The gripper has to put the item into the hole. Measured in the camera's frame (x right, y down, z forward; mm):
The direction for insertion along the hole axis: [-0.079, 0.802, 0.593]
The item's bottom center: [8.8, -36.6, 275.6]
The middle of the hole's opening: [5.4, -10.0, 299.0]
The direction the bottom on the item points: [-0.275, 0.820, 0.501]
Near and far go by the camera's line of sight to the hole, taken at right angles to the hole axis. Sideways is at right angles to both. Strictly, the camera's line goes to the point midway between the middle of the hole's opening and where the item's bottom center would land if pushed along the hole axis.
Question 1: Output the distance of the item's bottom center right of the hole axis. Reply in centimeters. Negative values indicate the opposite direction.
0.08
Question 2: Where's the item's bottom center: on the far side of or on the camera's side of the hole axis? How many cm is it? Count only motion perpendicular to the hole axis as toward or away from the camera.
0.29 cm to the camera's side
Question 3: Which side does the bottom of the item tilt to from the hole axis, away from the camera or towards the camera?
Towards
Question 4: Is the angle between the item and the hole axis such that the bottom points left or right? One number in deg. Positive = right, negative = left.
-11
